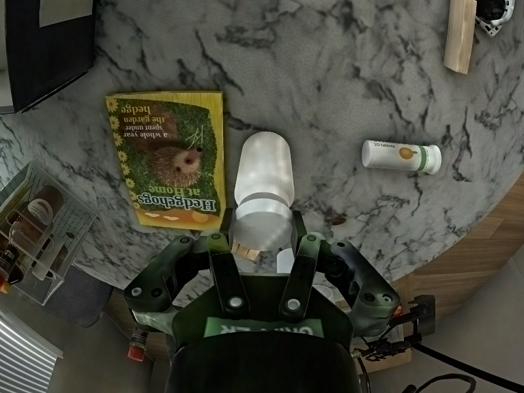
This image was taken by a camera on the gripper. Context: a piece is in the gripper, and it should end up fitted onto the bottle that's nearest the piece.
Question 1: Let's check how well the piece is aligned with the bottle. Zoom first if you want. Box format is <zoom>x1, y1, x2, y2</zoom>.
<zoom>210, 160, 310, 260</zoom>
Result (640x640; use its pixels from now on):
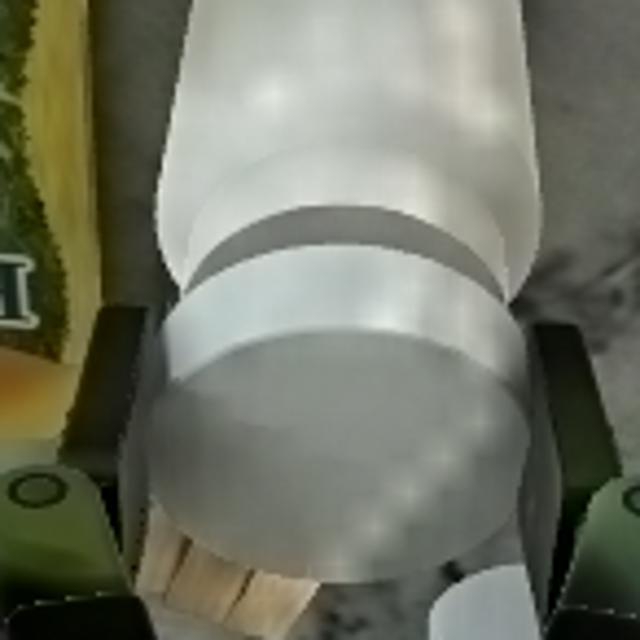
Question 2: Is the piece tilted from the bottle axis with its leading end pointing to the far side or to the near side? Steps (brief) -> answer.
If it were straight, the piece would be seen about 46° from end-on
It's seen about 47° from end-on
Its back end leans 47 - 46 = 1° to the far side, so its leading end points to the near side
Answer: near side
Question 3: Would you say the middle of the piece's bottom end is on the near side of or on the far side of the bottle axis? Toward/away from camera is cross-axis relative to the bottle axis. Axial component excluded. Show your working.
Leading end at (340, 386), bottle at (343, 332)
Gap along the axis ≈ 7.0 mm
Pushed straight on, it lands at (341, 346)
Its miss has a component of 13.9 px to the far side
Scale that way ≈ 5.8 px/mm
Offset = 13.9 / 5.8 = 2.4 mm
Answer: far side
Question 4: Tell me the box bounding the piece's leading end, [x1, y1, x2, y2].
[147, 243, 533, 507]
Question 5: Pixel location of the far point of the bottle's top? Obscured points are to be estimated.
(339, 444)
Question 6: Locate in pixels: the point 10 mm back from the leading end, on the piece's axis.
(339, 448)
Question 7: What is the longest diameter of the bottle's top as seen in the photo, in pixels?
332 px
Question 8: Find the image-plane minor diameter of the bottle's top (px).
239 px
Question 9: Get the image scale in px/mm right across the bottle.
8.1
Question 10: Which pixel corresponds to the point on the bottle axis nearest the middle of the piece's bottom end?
(342, 372)
